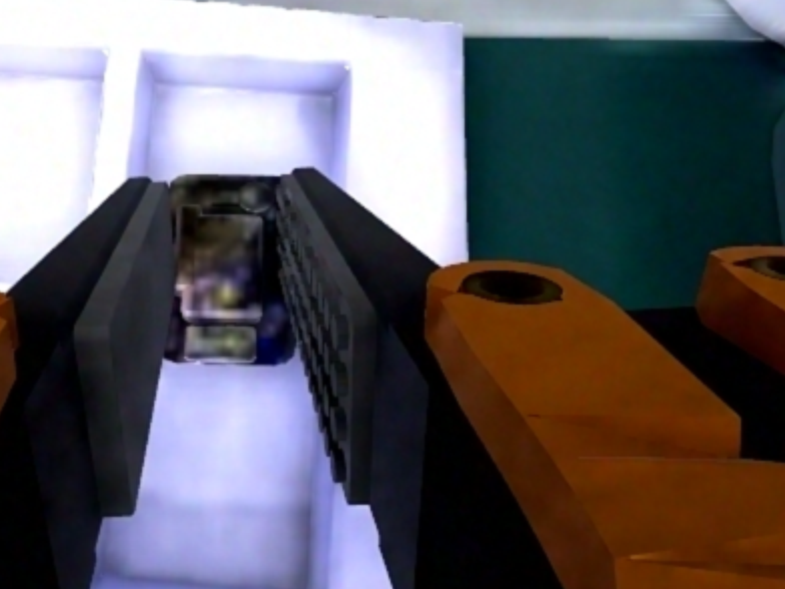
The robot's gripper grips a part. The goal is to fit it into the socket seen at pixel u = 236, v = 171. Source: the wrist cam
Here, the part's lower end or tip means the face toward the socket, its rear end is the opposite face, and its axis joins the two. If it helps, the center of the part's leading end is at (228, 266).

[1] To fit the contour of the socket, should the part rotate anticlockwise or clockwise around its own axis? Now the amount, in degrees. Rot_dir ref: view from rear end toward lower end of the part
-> Clockwise, 3 deg
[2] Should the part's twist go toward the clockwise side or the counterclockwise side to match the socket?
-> clockwise
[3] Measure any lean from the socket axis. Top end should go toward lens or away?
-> toward
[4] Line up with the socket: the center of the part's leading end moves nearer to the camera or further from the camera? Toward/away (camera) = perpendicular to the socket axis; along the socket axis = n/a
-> Further
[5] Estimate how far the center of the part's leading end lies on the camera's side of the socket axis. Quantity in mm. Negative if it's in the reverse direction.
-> 21.8
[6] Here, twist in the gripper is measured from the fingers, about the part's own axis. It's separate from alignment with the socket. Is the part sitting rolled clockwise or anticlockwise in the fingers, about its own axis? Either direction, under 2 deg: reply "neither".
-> Clockwise
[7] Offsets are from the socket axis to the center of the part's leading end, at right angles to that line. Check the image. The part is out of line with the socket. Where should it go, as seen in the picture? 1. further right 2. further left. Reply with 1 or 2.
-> 1
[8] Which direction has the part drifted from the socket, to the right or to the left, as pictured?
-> It has drifted to the left.
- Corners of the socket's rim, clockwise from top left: (140, 46), (353, 60), (341, 309), (111, 290)
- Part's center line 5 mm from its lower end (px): (228, 257)
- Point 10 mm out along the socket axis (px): (236, 153)
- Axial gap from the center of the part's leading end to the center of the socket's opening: 5.4 mm
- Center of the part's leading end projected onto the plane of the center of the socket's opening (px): (229, 271)
